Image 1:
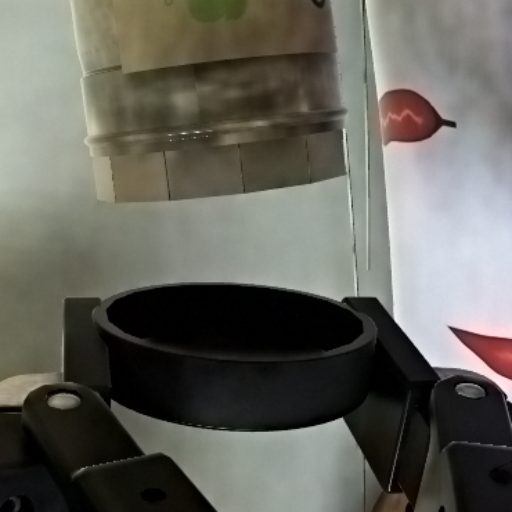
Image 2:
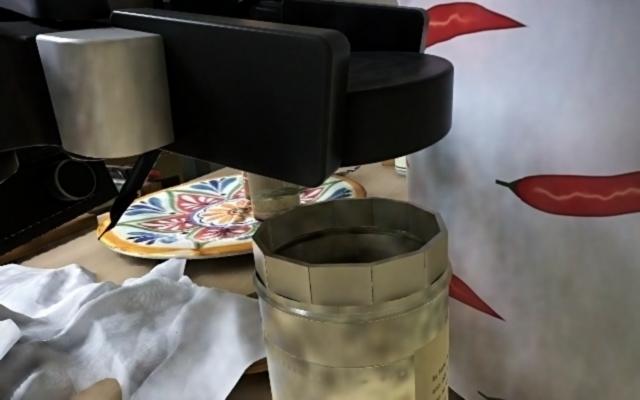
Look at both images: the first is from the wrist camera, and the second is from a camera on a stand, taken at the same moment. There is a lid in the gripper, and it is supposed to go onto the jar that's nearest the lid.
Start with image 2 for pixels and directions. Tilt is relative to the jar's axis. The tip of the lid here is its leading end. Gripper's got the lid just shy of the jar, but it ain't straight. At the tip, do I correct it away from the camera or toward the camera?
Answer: Toward
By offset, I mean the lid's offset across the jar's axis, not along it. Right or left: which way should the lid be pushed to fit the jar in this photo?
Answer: It should be pushed to the right.
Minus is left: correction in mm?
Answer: 2 mm
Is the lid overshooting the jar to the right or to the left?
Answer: left
